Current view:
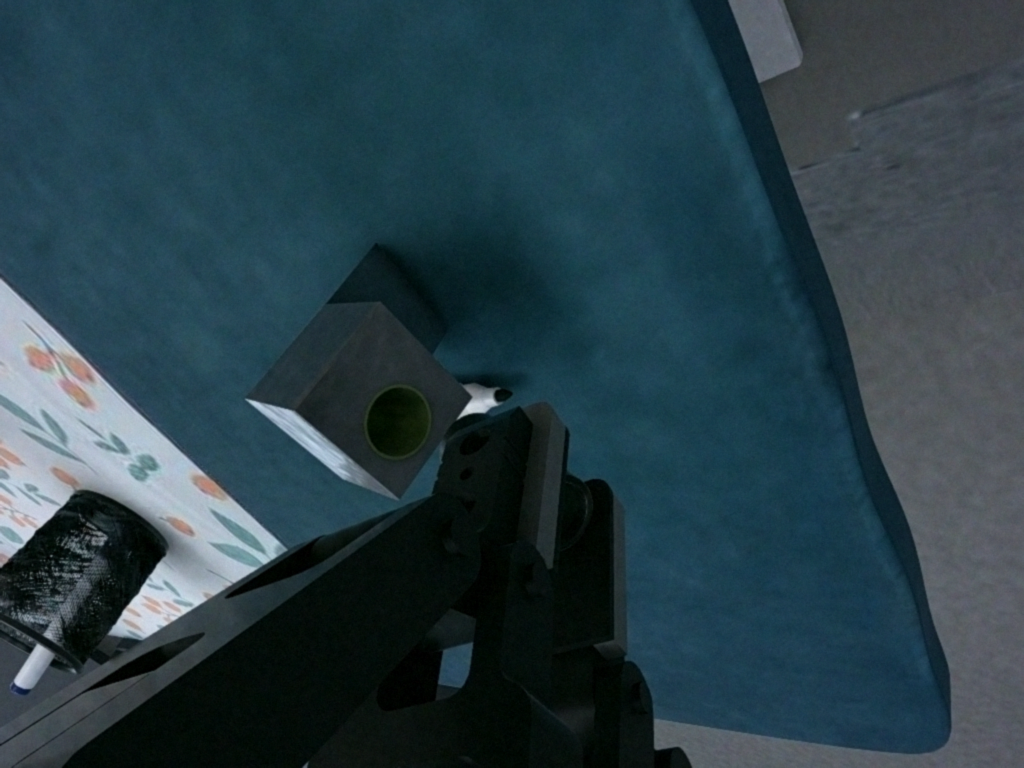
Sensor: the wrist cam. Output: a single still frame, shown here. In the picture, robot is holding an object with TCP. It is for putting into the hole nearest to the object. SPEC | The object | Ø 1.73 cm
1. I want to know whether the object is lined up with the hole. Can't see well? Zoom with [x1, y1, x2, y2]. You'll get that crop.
[330, 300, 590, 560]
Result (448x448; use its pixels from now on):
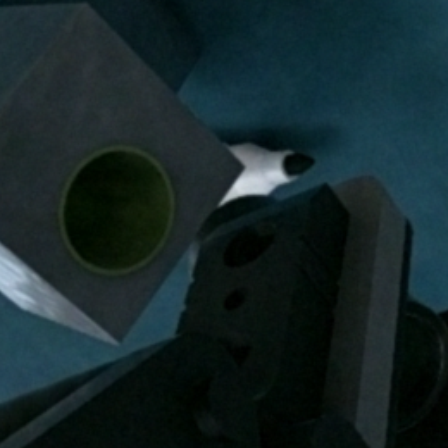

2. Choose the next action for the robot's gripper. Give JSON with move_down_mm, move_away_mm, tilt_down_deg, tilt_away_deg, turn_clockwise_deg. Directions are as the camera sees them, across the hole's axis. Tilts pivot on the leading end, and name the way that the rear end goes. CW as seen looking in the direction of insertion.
{"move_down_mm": -2.1, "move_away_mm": -0.2, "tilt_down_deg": -13, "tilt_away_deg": 8, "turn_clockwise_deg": 0}
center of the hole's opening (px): (118, 210)
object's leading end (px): (247, 254)
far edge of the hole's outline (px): (168, 222)
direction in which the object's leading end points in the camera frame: [-0.45, -0.25, 0.86]
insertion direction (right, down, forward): [-0.62, -0.07, 0.78]
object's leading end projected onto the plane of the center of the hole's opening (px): (116, 223)
